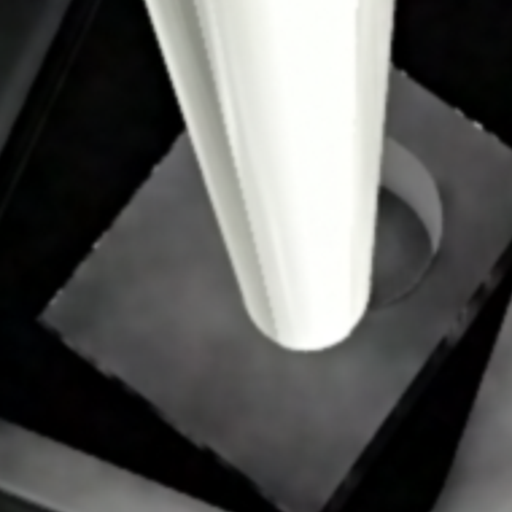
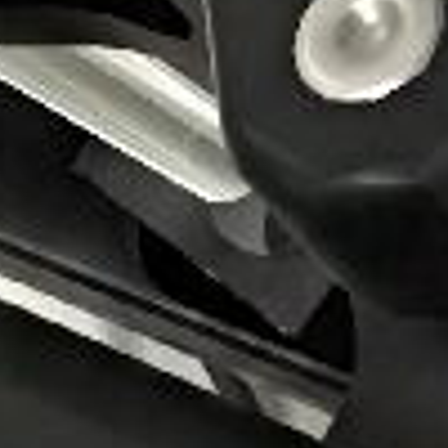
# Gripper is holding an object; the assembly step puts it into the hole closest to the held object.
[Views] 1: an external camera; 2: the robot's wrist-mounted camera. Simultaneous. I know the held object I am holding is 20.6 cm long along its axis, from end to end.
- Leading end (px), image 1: [306, 284]
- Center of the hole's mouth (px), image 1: [354, 218]
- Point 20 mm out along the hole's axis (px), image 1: [352, 164]
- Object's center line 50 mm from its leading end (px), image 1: [289, 135]
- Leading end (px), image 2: [223, 157]
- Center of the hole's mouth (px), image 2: [269, 191]
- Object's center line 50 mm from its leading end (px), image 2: [62, 54]
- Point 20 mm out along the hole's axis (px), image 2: [210, 151]
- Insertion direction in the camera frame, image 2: [0.41, 0.36, 0.84]
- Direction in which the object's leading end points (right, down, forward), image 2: [0.41, 0.35, 0.84]
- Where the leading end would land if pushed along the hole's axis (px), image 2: [224, 157]
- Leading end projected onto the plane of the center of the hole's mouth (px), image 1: [306, 284]
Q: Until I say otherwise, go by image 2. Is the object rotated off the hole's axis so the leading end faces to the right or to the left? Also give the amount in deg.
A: Left, 0.3°
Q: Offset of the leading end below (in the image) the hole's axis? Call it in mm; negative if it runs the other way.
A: -4.2
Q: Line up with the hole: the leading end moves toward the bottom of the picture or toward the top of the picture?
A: Down
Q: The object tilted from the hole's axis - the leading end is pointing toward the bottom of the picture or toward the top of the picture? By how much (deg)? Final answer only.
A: Up, 0.9°
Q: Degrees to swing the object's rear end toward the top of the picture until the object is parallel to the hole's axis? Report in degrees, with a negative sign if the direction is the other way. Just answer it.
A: 0.9
